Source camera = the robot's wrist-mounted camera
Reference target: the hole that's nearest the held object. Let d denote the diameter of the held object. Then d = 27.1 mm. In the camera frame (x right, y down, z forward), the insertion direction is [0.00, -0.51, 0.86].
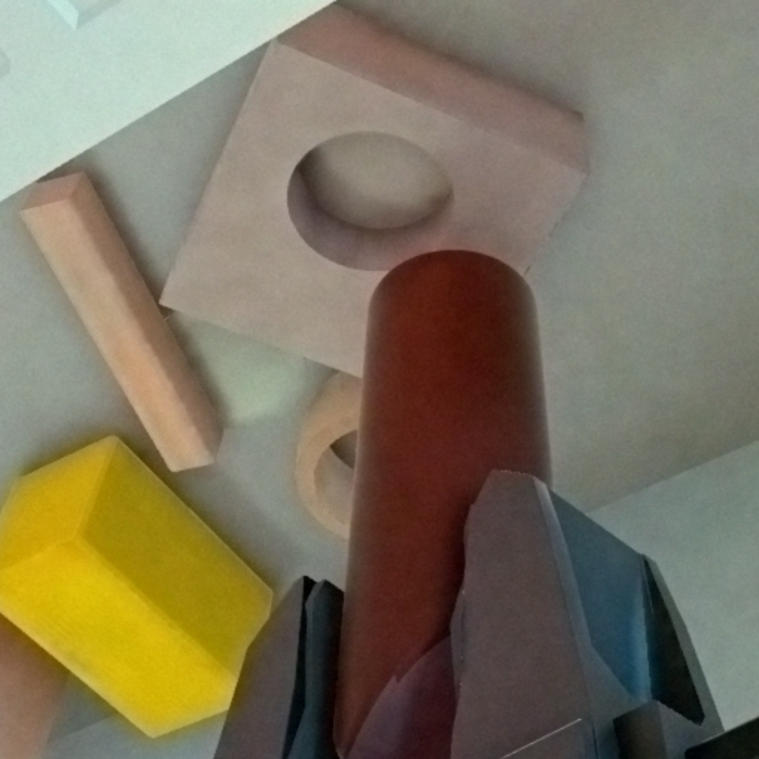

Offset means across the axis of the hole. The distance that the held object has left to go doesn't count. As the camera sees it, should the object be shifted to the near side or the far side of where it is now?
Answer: the near side

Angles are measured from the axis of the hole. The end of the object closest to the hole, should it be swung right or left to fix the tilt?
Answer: It should be swung right.

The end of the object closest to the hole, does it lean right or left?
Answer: It leans left.

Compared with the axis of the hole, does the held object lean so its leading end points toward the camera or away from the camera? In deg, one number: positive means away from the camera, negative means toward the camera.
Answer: -3.6

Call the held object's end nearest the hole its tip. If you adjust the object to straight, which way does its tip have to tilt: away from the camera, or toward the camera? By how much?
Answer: Away from the camera, 3.6 degrees

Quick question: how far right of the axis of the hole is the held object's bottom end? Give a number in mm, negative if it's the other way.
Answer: 15

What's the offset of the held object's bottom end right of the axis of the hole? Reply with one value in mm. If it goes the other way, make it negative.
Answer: 15
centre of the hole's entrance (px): [370, 203]
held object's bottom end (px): [452, 312]
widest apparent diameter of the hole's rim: 168 px
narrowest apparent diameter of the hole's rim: 139 px
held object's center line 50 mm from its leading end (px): [454, 587]
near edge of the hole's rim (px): [376, 131]
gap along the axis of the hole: 19 mm
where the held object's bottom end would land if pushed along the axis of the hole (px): [455, 244]
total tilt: 4.2°
